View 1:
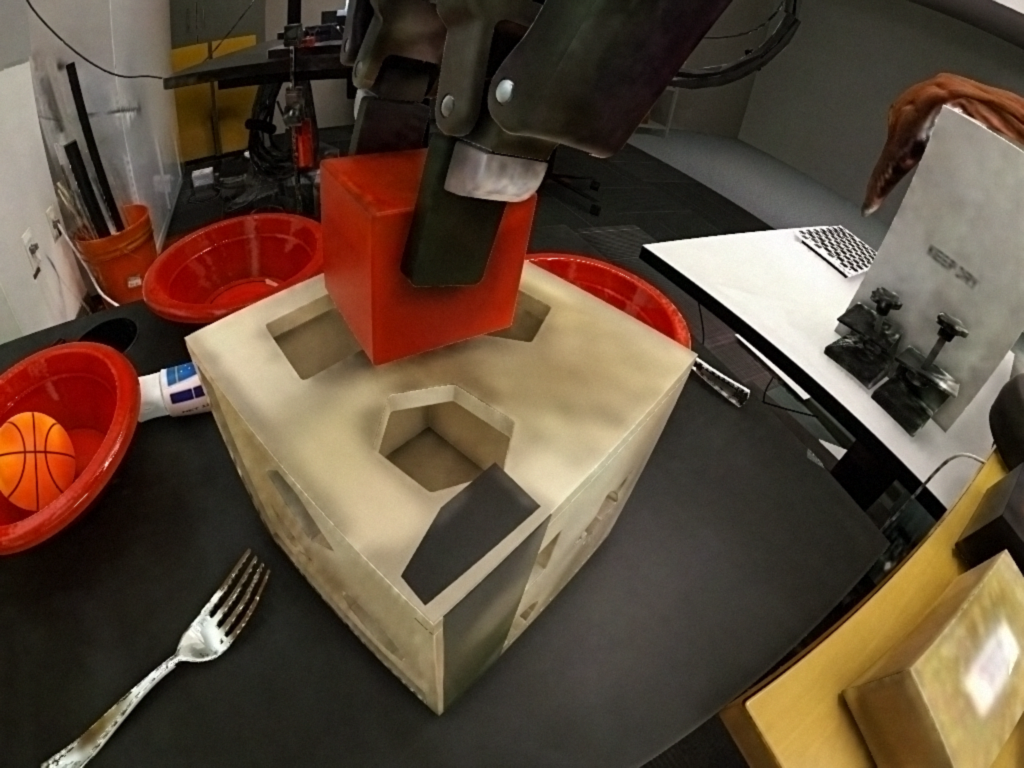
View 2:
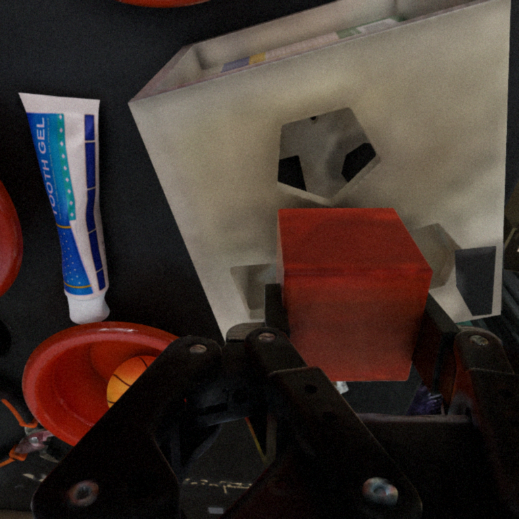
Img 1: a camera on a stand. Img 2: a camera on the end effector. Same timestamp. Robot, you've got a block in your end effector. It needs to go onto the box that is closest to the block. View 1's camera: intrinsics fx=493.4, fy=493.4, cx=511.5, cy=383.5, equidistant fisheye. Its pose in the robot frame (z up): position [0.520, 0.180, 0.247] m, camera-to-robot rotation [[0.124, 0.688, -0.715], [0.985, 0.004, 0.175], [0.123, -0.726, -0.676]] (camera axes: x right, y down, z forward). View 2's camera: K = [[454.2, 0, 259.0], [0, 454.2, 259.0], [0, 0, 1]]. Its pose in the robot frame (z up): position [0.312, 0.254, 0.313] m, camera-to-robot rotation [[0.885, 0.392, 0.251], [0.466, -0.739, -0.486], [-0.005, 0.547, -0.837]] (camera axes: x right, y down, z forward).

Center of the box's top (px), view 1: x=443, y=341
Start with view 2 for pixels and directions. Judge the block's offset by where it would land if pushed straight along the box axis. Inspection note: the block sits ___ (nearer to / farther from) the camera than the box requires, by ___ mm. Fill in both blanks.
Farther from, 6.8 mm
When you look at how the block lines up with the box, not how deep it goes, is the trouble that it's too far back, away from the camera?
Yes
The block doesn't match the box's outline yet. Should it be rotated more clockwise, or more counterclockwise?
It should be rotated more counterclockwise.
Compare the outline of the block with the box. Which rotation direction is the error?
Clockwise
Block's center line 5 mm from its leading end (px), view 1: x=415, y=293
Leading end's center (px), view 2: x=331, y=259
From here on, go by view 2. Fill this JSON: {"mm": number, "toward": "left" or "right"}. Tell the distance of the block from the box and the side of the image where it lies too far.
{"mm": 7.4, "toward": "left"}
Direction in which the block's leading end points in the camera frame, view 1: [-0.16, 0.73, 0.67]
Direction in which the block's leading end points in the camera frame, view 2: [-0.01, -0.52, 0.85]
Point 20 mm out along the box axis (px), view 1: x=445, y=293
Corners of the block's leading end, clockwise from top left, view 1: x=324, y=288, x=444, y=261, x=512, y=327, x=374, y=369
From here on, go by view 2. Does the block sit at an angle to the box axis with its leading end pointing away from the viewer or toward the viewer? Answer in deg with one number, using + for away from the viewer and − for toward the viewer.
1
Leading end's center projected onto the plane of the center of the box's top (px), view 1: x=414, y=341
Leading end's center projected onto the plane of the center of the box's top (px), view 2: x=327, y=241
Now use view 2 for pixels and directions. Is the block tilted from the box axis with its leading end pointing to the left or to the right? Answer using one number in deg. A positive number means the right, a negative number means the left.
-1
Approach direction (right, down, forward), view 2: [0.00, -0.55, 0.84]
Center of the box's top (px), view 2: x=340, y=223
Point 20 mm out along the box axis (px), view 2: x=347, y=248
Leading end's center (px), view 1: x=414, y=306
